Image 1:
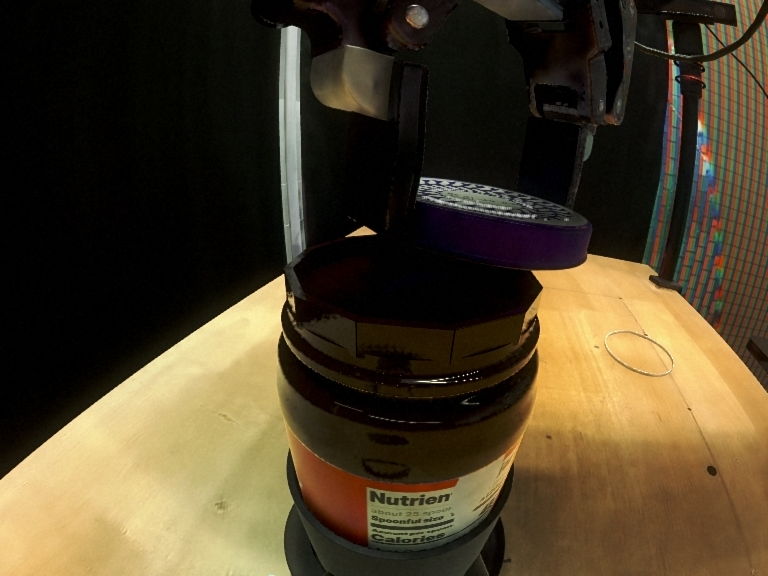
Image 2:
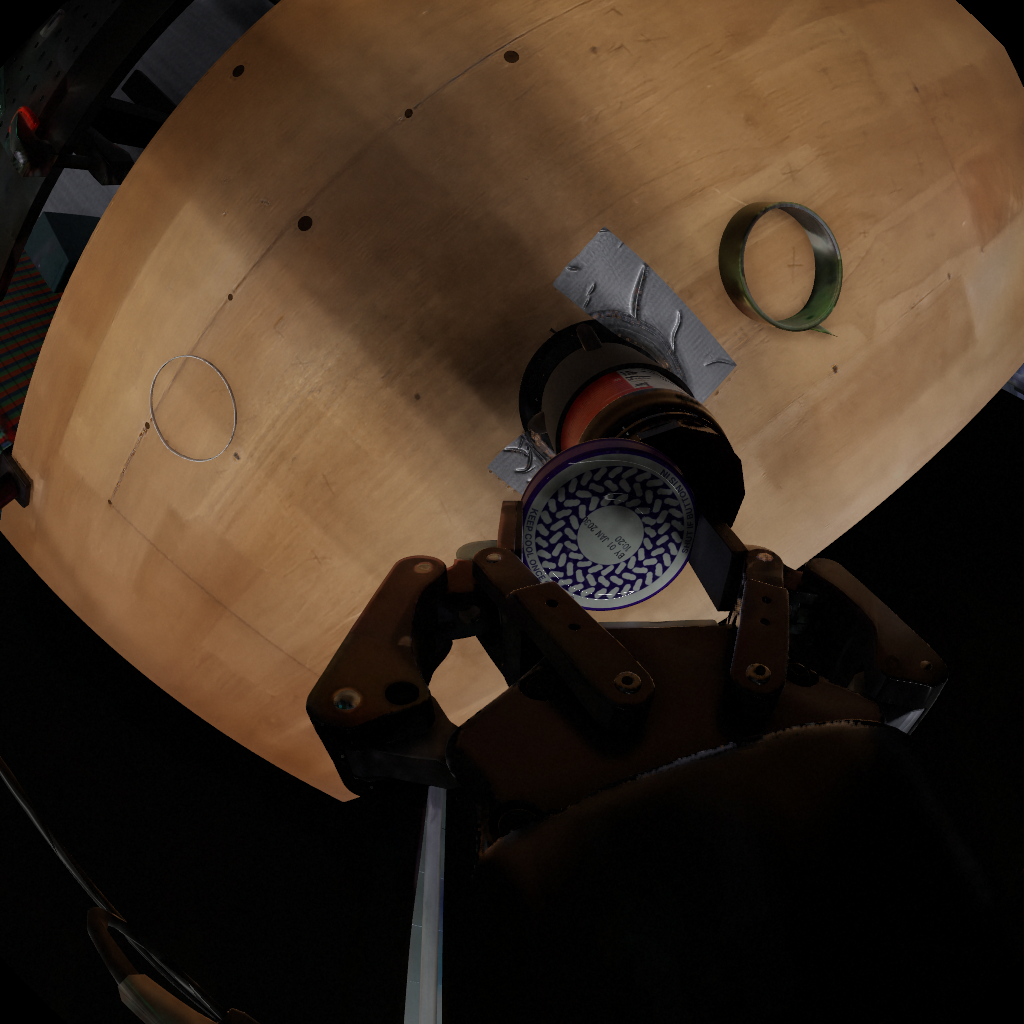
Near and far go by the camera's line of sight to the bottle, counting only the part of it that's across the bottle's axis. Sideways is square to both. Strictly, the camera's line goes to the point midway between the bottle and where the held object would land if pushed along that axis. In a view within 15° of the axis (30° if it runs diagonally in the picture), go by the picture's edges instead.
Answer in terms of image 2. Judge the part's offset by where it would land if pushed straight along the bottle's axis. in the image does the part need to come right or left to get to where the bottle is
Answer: right
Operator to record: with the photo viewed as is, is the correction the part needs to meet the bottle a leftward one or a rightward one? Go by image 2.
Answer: Rightward
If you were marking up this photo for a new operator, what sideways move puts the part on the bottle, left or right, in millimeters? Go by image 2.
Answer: Right, 27.4 mm
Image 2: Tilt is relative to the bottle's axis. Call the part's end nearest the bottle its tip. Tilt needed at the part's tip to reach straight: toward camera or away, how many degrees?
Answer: Toward, 4°
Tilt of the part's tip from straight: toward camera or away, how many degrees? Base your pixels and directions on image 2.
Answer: Away, 4°
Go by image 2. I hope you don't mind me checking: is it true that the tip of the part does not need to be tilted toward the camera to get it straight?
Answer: No
